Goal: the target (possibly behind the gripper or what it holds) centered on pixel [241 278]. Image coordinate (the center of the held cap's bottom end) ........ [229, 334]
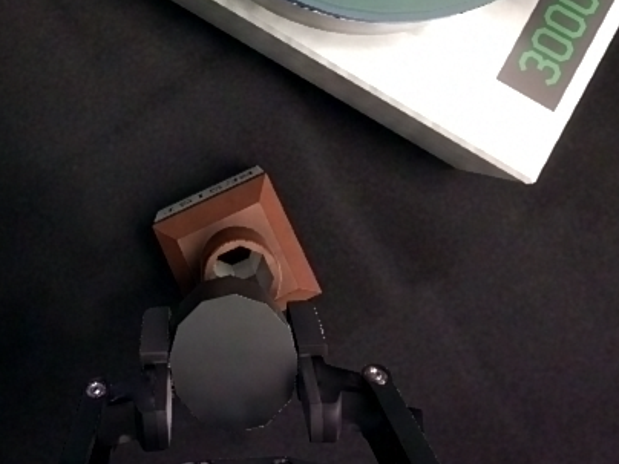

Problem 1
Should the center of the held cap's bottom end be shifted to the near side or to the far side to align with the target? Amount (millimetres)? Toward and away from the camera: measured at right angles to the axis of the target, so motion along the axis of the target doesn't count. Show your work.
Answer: Leading end at [229, 334], target at [241, 278]
Gap along the axis ≈ 5.8 mm
Pushed straight on, it lands at [228, 327]
Its miss has a component of 45.3 px to the far side
Scale that way ≈ 3.3 px/mm
Offset = 45.3 / 3.3 = 13.7 mm
Answer: 13.7 mm to the near side
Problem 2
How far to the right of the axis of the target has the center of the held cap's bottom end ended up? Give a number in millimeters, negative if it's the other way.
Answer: -7.4
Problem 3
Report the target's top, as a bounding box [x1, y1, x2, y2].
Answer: [203, 239, 280, 319]
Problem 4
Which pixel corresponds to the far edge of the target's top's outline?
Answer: [250, 318]
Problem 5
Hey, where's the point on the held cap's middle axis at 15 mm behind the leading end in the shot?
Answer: [232, 352]
